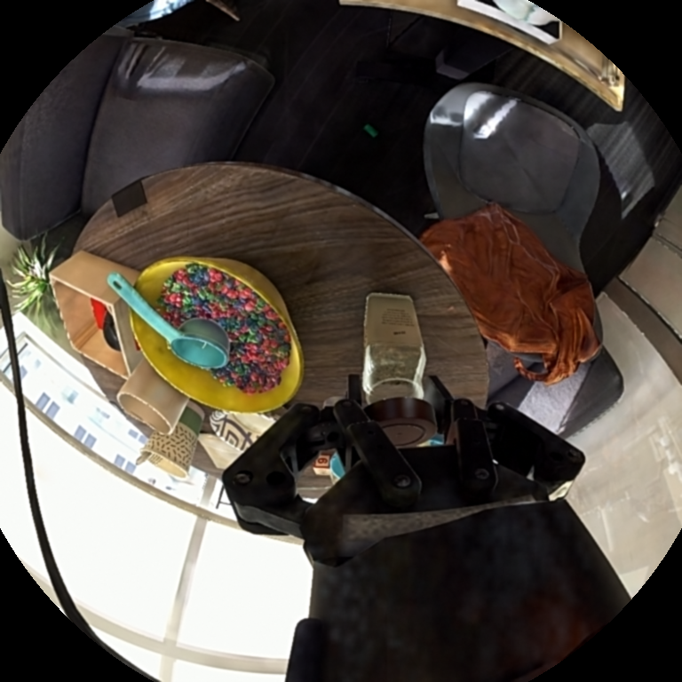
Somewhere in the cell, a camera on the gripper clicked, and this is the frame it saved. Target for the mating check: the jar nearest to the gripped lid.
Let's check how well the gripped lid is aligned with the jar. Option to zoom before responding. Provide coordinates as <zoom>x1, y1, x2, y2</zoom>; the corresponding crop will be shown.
<zoom>310, 340, 450, 480</zoom>
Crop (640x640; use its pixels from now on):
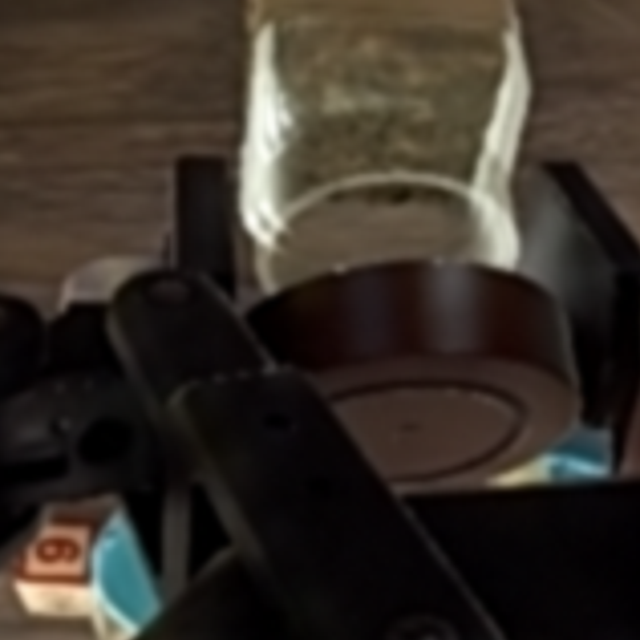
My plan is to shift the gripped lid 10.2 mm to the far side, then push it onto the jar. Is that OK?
No. Tilt the gripped lid's rear end 6° to the near side, pivoting on its leading end. Then make that move, and slide it straight on.
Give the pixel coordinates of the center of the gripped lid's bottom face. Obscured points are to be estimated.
(394, 349)
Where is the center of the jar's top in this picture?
(387, 261)
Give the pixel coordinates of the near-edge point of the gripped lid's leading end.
(390, 258)
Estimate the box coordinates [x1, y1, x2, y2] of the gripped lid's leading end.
[220, 258, 566, 421]
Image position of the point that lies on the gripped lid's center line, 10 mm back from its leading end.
(400, 420)
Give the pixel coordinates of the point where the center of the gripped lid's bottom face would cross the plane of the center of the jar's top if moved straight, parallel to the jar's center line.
(386, 216)
